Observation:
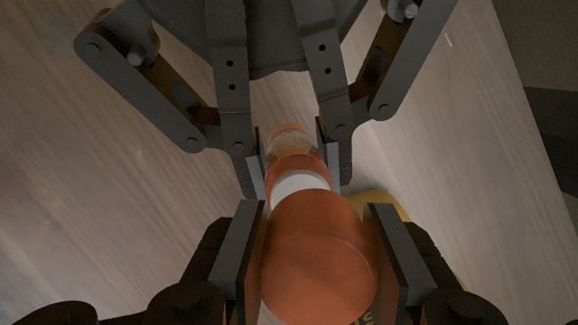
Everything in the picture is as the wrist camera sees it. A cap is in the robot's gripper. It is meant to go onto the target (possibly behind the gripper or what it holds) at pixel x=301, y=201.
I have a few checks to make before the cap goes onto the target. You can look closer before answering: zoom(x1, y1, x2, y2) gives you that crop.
zoom(220, 130, 410, 320)
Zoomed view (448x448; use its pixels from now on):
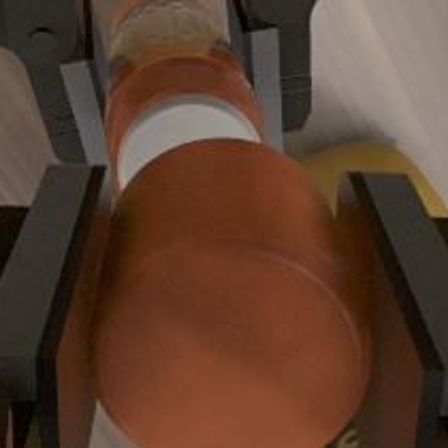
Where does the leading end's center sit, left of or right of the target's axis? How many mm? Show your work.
Leading end at (221, 242), target at (190, 169)
Gap along the axis ≈ 28.8 mm
Pushed straight on, it lands at (203, 158)
Its miss has a component of 14.1 px right
Scale that way ≈ 6.54 px/mm
Offset = 14.1 / 6.54 = 2.2 mm
=> Right, 2.2 mm
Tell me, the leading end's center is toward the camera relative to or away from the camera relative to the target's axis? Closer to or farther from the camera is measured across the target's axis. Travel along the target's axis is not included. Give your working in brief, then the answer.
Leading end at (221, 242), target at (190, 169)
Gap along the axis ≈ 28.8 mm
Pushed straight on, it lands at (203, 158)
Its miss has a component of 8.2 px toward the camera
Scale that way ≈ 6.13 px/mm
Offset = 8.2 / 6.13 = 1.3 mm
=> Toward
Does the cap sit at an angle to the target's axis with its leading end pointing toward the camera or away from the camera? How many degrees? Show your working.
If it were straight, the cap would be seen about 27° from end-on
It's seen about 28° from end-on
Its rear end leans 28 - 27 = 1° away from the camera, so its leading end points toward the camera
=> Toward, 1°
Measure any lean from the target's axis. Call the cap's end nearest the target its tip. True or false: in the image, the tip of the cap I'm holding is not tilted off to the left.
True
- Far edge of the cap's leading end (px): (240, 339)
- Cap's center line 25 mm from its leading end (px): (229, 369)
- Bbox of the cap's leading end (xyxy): [109, 137, 335, 340]
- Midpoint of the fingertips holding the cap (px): (224, 270)
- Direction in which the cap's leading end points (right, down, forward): [0.04, -0.29, 0.96]
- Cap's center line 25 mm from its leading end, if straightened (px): (248, 361)
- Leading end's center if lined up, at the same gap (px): (206, 255)
